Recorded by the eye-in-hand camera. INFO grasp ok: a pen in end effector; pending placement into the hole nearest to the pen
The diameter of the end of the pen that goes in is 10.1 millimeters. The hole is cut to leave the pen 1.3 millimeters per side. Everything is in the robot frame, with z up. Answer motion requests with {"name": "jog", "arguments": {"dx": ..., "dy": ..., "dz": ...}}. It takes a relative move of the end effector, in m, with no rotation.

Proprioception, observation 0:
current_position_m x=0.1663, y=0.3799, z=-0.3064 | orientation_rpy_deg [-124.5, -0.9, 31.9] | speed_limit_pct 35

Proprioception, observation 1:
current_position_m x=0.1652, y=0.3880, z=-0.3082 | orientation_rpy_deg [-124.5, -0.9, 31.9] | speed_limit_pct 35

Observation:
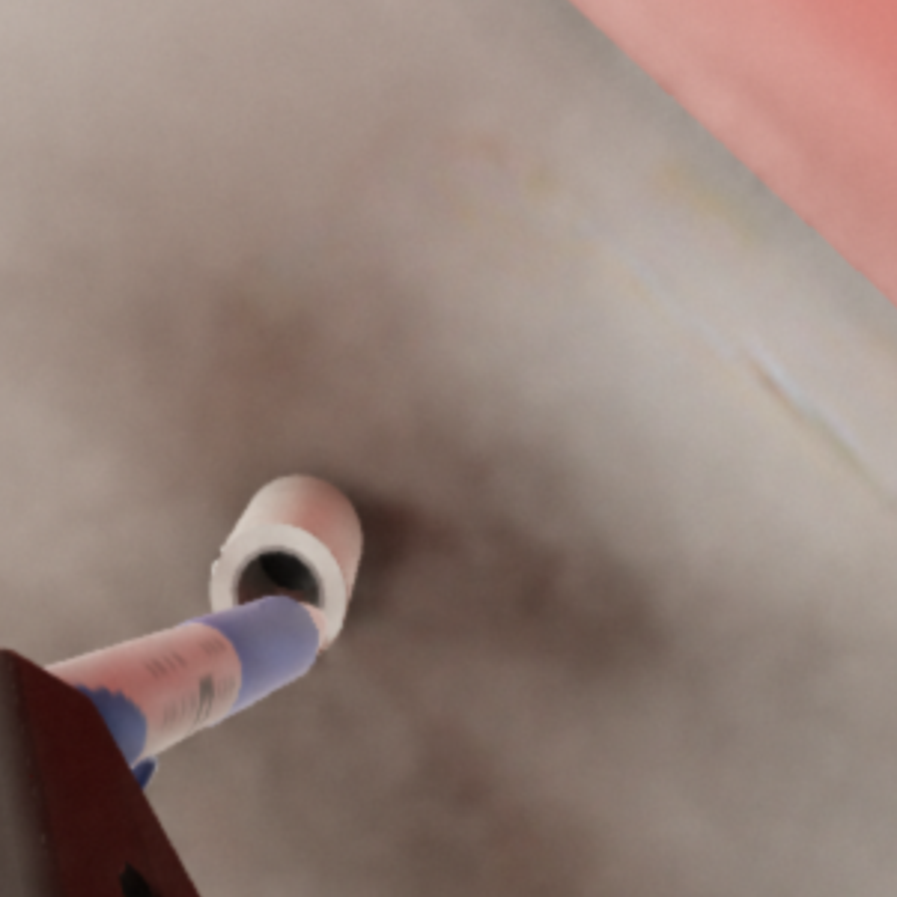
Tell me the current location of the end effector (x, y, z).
x=0.1652, y=0.3880, z=-0.3082
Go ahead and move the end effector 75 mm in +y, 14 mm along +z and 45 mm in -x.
{"name": "jog", "arguments": {"dx": -0.0450, "dy": 0.0750, "dz": 0.0140}}
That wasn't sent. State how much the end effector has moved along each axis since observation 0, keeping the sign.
x=-0.0011, y=0.0081, z=-0.0018
